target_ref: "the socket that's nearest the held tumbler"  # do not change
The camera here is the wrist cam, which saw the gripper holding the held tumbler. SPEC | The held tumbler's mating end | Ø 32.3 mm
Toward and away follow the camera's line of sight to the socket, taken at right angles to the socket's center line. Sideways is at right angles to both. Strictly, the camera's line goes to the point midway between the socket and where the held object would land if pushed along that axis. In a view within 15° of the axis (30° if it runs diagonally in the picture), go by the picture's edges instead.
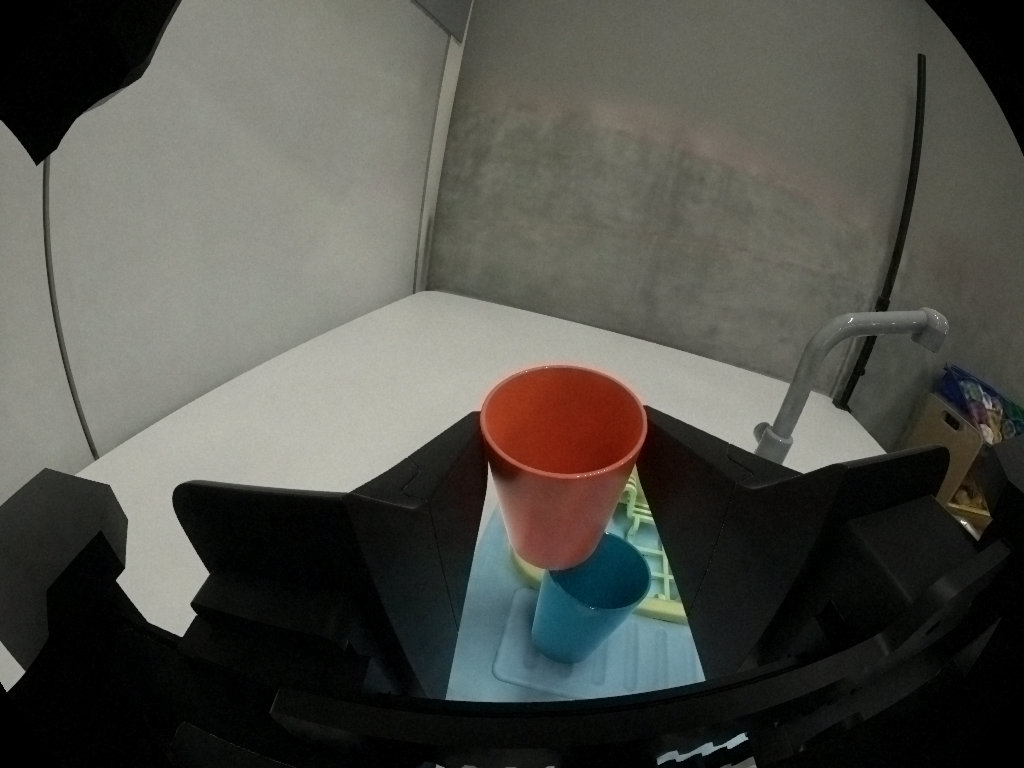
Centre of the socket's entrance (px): [600, 566]
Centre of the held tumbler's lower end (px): [553, 530]
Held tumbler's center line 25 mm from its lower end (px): [558, 485]
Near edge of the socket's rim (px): [587, 604]
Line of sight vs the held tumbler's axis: 32 degrees
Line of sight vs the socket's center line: 44 degrees
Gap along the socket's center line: 17 mm
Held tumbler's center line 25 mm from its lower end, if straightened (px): [572, 473]
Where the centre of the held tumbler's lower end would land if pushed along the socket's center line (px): [543, 561]
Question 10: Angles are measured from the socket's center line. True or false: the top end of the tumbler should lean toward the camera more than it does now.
False
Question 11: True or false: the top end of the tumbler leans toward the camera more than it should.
True
